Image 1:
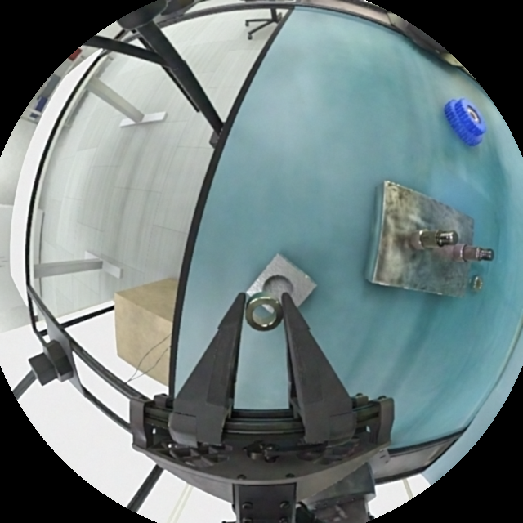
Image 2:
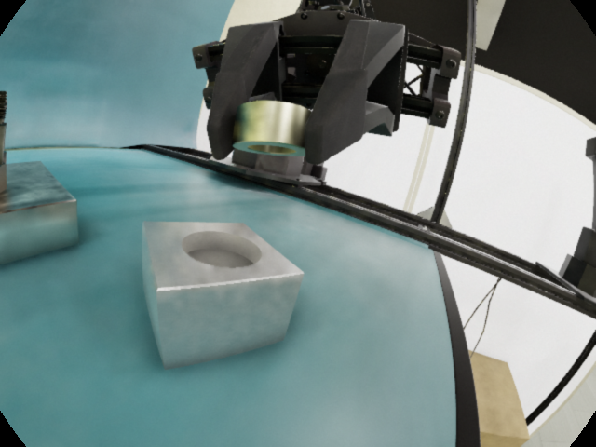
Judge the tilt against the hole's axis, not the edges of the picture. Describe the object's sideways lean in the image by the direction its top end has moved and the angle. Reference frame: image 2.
Left, 6.5°
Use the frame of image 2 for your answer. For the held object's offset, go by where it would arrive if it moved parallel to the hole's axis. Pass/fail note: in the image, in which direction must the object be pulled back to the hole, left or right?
Left
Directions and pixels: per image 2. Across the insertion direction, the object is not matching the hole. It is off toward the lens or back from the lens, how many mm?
Back from the lens, 1.7 mm.
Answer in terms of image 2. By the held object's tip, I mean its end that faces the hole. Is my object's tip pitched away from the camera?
No.
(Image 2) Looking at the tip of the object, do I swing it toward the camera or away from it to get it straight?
Away
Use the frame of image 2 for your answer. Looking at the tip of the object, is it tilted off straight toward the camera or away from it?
Toward
